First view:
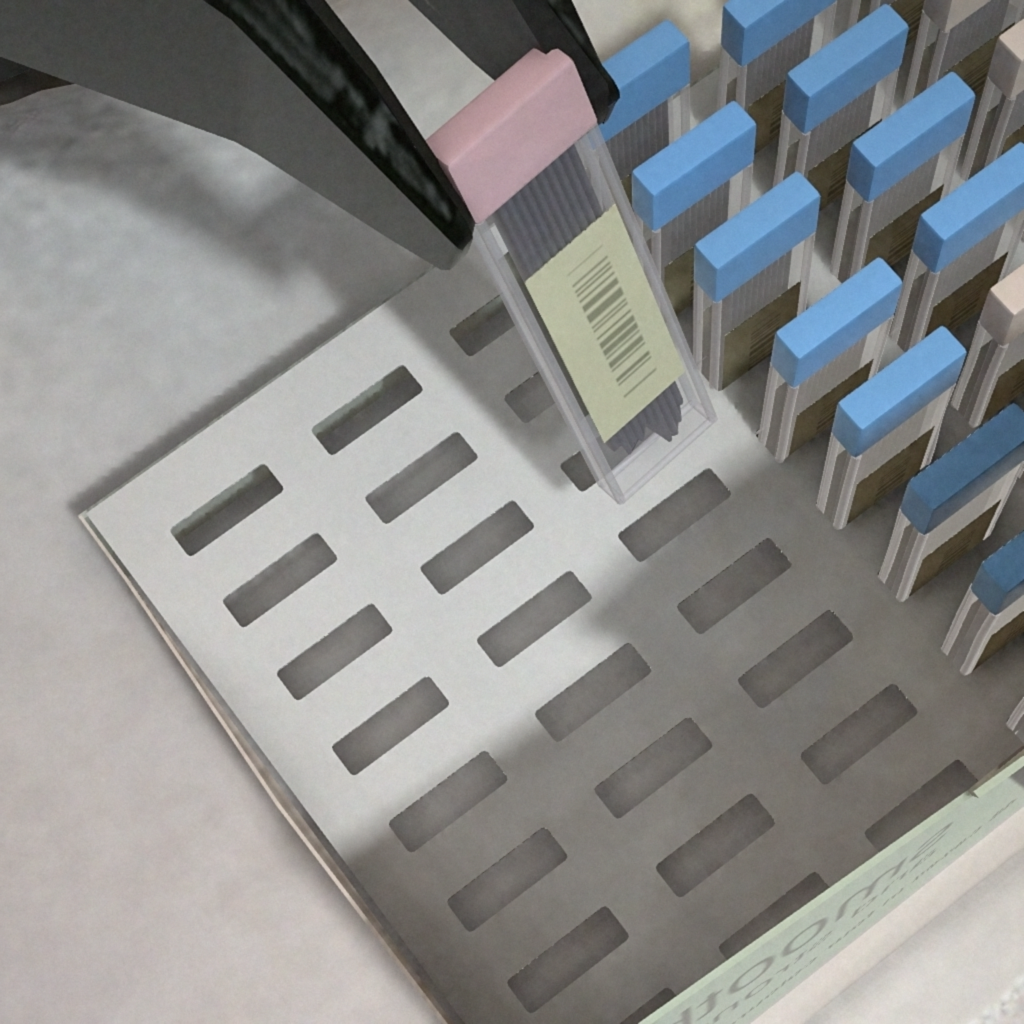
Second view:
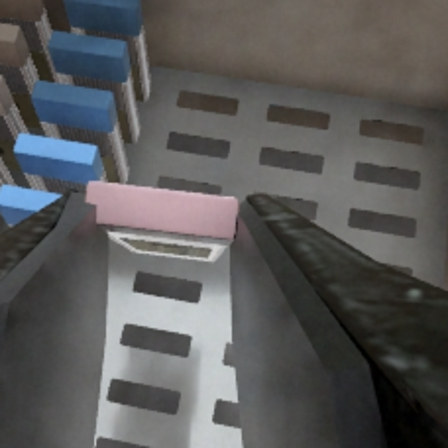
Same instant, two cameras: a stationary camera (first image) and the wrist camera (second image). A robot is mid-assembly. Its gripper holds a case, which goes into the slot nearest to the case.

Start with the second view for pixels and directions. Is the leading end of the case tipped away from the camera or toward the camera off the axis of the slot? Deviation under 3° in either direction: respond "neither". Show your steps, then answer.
Leading end at [175, 245]
50 mm back along its center line: [167, 226]
If it were straight, that would be at [162, 131]
The difference has a component of 87.9 px toward the camera
At about 5.91 px/mm, that's 87.9 / 5.91 = 14.9 mm
Its upper end leans asin(14.9 / 50) = 17° that way, so its leading end points away from the camera
=> away
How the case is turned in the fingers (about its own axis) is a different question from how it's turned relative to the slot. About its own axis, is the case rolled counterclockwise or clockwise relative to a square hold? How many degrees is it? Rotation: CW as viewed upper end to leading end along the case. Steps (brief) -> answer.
Across its leading end, its midline runs from [134, 240] to [216, 250]
Square in the fingers, that would run from [134, 245] to [217, 245]
So it's rolled about 7° clockwise
=> clockwise, 7°
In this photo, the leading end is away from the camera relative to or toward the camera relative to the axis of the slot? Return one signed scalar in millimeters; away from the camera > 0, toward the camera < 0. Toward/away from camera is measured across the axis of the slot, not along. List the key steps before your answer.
The second view: leading end at [175, 245], slot at [167, 287]
The first view: leading end at [658, 453], slot at [674, 514]
Let g be the gap along the axis, d the offset away from the second view's camera, and s the offset to the right in the second view
s ≈ 3.3 mm
In the second view it looks 8.6 mm out along the axis: 0.3 g + 0.95 d - 0.03 s = 8.6
In the first view it looks 8.2 mm out along the axis: 0.33 g - 0.48 d - 0.81 s = 8.2
Solving: g = 31.7 mm, d = -0.9 mm
=> -0.9
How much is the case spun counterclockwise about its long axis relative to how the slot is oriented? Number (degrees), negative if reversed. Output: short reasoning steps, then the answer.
Across its leading end, its midline runs from [134, 240] to [216, 250]
Matched to the slot, that would run from [135, 237] to [216, 253]
So it's rolled about 4° counterclockwise
=> 4
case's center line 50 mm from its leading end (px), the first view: [556, 232]
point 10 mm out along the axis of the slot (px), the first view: [675, 491]
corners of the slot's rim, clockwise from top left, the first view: [614, 534], [708, 465], [733, 494], [639, 564]
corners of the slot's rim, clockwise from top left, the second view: [136, 270], [203, 282], [199, 304], [131, 291]
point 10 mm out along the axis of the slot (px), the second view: [165, 275]
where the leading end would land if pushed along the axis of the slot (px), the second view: [180, 288]
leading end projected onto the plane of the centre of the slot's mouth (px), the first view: [658, 529]
